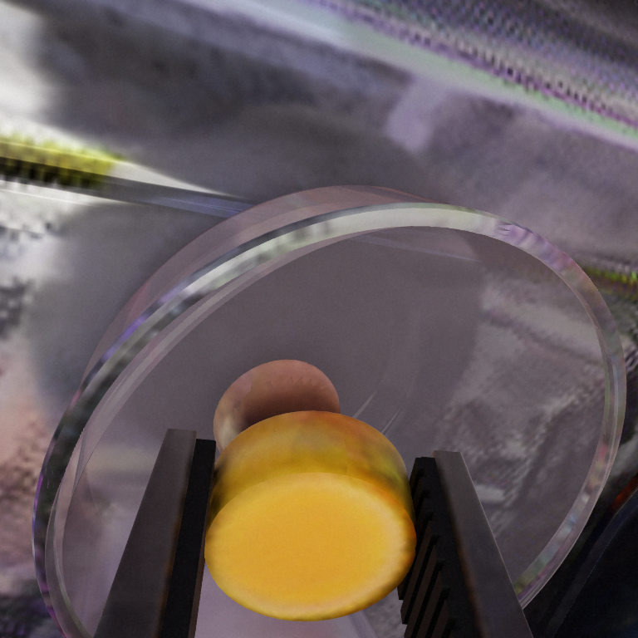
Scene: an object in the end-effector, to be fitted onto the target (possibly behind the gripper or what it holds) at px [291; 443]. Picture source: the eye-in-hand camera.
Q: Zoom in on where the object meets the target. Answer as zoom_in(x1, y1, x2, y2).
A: zoom_in(120, 308, 450, 638)
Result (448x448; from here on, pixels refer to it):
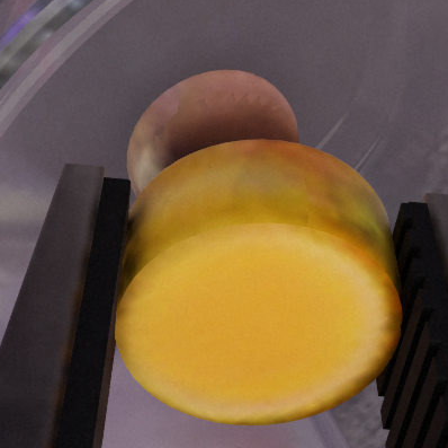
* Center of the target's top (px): (232, 184)
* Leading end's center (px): (256, 240)
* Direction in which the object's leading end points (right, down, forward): [-0.02, -0.48, 0.88]
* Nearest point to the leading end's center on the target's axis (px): (261, 242)
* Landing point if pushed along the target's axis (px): (227, 182)
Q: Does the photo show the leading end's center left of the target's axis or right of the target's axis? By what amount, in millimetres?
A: 0.5 mm left
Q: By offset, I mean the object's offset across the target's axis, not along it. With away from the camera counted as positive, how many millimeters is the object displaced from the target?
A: -0.6 mm
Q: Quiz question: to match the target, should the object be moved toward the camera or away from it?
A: Away from it
